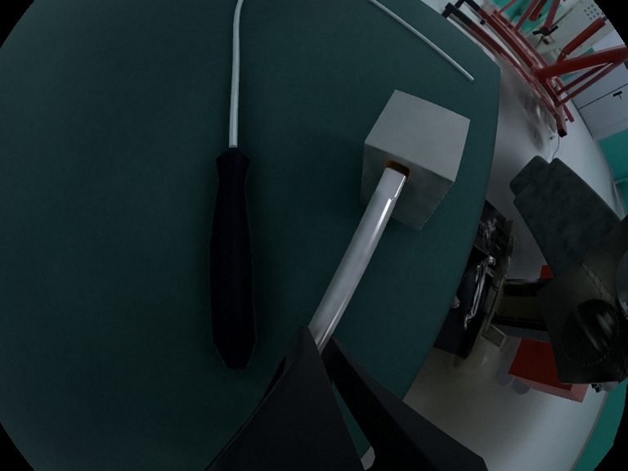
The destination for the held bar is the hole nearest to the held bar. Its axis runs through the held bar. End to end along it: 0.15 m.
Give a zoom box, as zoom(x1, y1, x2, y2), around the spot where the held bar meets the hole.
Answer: zoom(360, 130, 470, 240)
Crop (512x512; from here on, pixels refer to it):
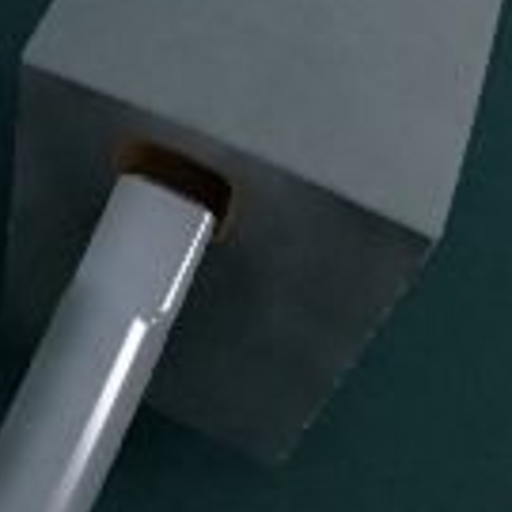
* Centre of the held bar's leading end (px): (164, 202)
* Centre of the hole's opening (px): (172, 190)
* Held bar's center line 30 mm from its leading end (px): (31, 498)
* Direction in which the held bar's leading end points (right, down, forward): [0.44, -0.89, 0.05]
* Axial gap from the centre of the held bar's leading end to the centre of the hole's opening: 1.4 mm
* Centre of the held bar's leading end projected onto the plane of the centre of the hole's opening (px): (169, 191)

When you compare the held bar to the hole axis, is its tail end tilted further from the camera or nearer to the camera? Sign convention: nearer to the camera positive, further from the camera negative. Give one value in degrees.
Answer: -10.8
